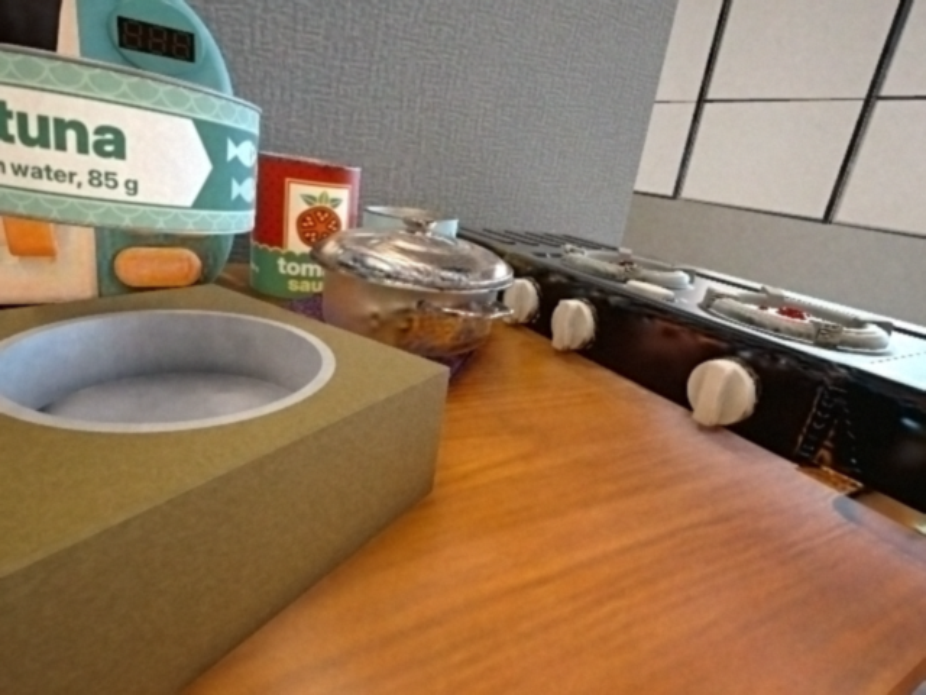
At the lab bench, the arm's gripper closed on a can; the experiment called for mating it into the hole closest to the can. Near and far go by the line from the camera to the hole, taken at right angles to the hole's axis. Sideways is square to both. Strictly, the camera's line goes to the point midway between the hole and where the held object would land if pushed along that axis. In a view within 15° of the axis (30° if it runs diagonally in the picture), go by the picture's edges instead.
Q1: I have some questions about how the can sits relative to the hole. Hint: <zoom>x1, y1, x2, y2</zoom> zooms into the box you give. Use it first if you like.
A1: <zoom>0, 0, 540, 540</zoom>
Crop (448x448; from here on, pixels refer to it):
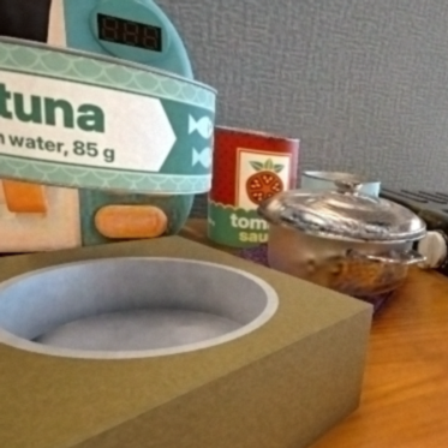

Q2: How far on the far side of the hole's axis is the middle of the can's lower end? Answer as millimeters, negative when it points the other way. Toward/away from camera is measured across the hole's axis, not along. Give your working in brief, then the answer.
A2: Lower end at (100, 179), hole at (146, 294)
Gap along the axis ≈ 27.8 mm
Pushed straight in, it lands at (105, 264)
Its miss has a component of 31.0 px further from the camera
Scale that way ≈ 1.07 px/mm
Offset = 31.0 / 1.07 = 29.0 mm
Final answer: +29.0

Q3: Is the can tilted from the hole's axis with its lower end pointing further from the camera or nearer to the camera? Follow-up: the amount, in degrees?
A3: Nearer, 3°

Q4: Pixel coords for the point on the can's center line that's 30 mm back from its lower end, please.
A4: (97, 75)

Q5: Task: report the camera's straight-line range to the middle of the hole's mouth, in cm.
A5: 14.6 cm

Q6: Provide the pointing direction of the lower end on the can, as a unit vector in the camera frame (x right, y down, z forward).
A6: [-0.14, 0.96, 0.26]

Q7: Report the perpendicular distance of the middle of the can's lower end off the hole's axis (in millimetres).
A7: 30.8 mm
